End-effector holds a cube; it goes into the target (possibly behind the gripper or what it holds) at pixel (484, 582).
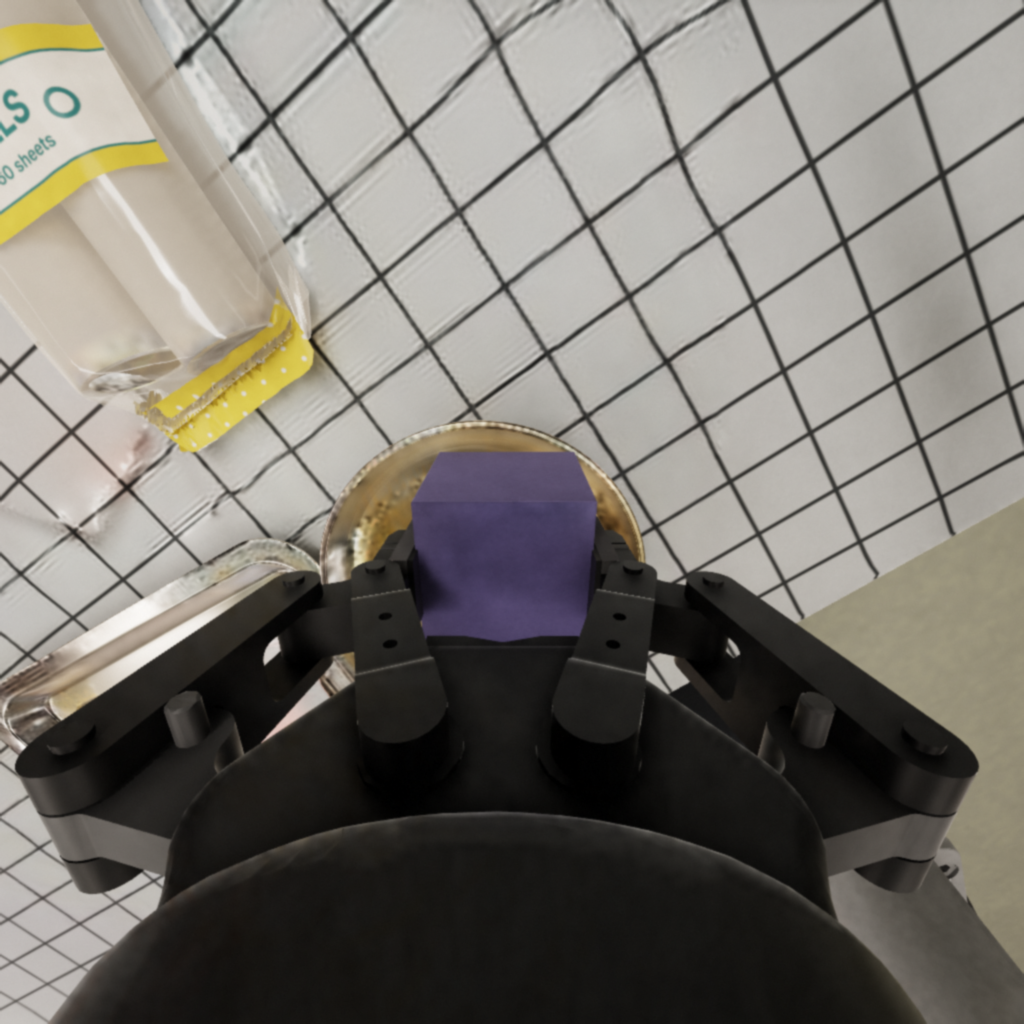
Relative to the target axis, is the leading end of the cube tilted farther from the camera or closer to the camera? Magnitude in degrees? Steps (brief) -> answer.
If it were straight, the cube would be seen about 19° from end-on
It's seen about 23° from end-on
Its back end leans 23 - 19 = 4° farther from the camera, so its leading end points closer to the camera
Final answer: Closer, 4°

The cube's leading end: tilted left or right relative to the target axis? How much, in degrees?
Left, 1°

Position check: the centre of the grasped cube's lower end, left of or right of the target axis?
Right

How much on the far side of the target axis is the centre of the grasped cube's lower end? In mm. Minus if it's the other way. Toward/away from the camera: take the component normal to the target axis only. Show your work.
Leading end at (506, 512), target at (484, 582)
Gap along the axis ≈ 7.0 mm
Pushed straight in, it lands at (506, 507)
Its miss has a component of 76.5 px closer to the camera
Scale that way ≈ 2.16 px/mm
Offset = 76.5 / 2.16 = 35.4 mm
Final answer: -35.4

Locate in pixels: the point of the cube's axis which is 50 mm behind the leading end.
(504, 579)

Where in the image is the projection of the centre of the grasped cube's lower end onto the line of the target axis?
(483, 589)
